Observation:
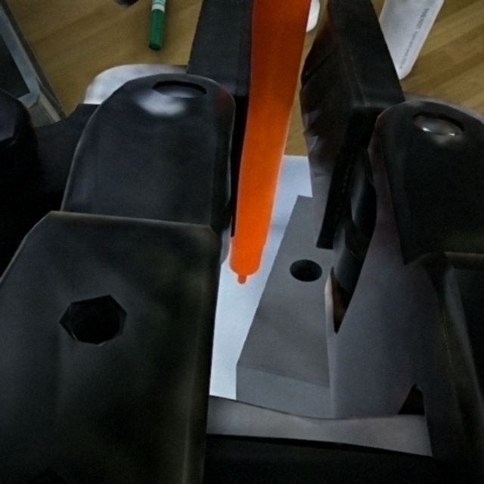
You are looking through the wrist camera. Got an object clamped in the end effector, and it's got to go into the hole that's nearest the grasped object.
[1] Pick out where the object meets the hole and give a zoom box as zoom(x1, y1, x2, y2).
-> zoom(120, 140, 360, 380)
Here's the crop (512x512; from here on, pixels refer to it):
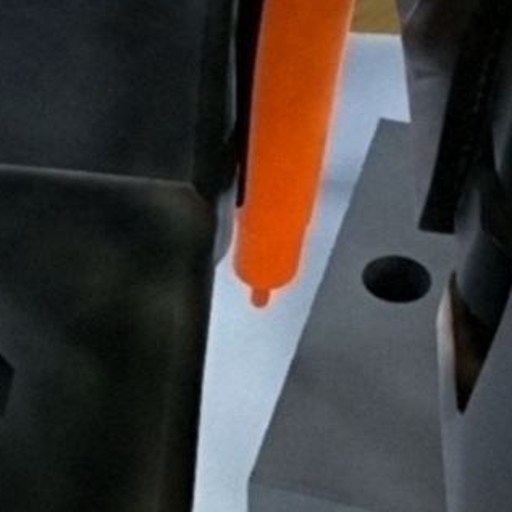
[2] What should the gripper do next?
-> Tilt the object's tail end 5° left and 13° to the far side, pivoting on its leading end. Move the object 17.7 mm right and 9.0 mm to the far side. Then guide it straight in.
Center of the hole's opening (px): (396, 278)
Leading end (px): (258, 303)
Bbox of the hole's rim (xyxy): [362, 255, 431, 302]
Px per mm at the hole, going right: 7.5
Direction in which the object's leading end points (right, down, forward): [-0.08, 0.59, 0.80]
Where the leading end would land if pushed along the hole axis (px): (258, 316)
